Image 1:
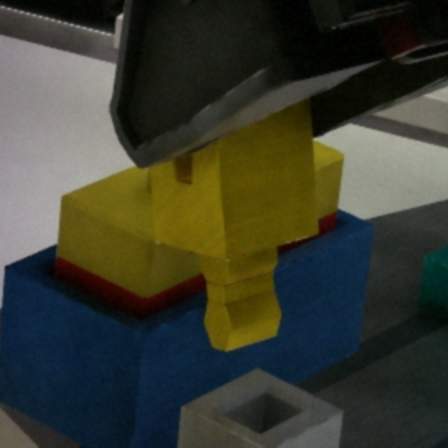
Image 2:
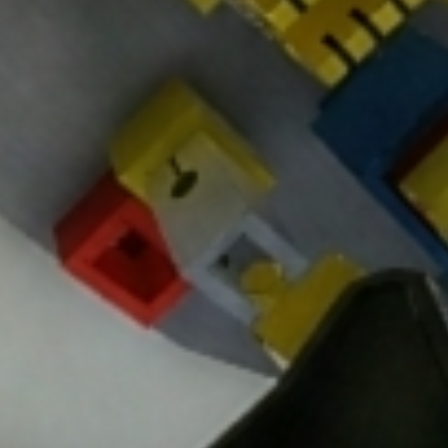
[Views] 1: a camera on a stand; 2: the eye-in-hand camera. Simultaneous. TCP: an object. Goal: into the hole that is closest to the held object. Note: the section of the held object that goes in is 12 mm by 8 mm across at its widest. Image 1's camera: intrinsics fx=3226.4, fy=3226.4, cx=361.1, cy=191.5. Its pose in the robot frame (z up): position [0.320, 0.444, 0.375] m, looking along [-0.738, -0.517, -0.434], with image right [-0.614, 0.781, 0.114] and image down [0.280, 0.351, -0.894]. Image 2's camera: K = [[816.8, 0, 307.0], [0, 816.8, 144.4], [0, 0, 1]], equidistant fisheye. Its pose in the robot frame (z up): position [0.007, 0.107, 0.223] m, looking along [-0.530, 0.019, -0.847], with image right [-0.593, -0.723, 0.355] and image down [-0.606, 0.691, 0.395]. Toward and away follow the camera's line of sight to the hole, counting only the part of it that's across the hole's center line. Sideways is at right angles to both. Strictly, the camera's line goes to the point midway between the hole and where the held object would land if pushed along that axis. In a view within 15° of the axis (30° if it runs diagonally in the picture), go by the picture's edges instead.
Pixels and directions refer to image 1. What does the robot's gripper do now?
Tilt the object's rear end 10 degrees right and 11 degrees to the near side, pivoting on its leading end. Turn it 11 degrees counterclockwise, as seen from its rear end. Move the object 4.7 mm right and 2.2 mm to the far side. Then guide it straight in.
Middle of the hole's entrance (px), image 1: (262, 407)
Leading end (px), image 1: (244, 342)
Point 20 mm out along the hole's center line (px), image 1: (274, 312)
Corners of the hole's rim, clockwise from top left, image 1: (215, 409), (266, 384), (309, 405), (259, 432)
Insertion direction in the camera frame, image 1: [-0.11, 0.89, 0.43]
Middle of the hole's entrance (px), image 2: (247, 269)
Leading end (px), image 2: (263, 287)
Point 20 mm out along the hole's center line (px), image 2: (277, 322)
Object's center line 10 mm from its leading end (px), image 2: (290, 306)
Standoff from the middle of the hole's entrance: 14.4 mm
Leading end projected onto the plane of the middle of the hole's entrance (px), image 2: (242, 251)
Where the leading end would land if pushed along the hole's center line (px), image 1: (236, 411)
